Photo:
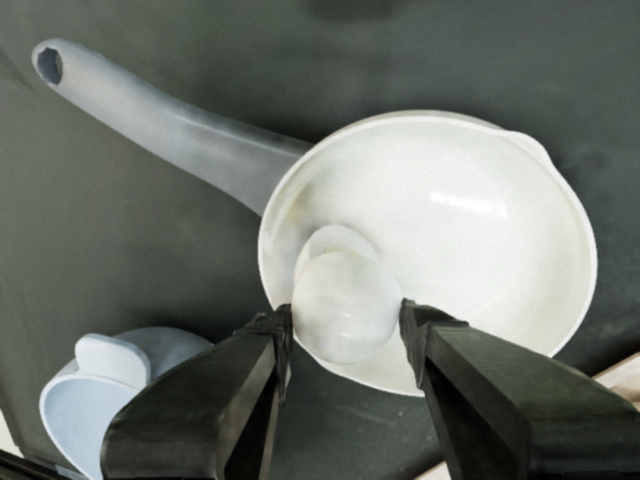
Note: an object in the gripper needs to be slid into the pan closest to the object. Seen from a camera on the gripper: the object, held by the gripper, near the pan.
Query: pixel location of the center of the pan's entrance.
(408, 281)
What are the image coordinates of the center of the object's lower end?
(348, 293)
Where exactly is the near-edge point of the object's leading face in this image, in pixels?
(355, 252)
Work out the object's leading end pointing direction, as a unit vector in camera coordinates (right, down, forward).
[0.24, -0.56, 0.79]
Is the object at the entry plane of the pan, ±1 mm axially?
no
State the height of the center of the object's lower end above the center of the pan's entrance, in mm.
7.1 mm
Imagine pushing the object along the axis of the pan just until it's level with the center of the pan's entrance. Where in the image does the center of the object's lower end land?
(352, 282)
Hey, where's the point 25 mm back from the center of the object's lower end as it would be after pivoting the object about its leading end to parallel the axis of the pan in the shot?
(332, 340)
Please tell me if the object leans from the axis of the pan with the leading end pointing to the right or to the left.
left
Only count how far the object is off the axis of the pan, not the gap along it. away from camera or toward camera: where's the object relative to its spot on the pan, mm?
away from camera, 6.6 mm
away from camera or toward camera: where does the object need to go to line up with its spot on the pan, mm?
toward camera, 6.6 mm
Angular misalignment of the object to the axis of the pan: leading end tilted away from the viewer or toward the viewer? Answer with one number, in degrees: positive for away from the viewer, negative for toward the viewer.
-5.3
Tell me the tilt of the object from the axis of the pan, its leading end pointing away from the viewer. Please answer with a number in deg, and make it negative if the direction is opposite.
-5.3
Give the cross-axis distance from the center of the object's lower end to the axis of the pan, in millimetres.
21.0 mm
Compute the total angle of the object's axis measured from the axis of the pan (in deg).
5.5°
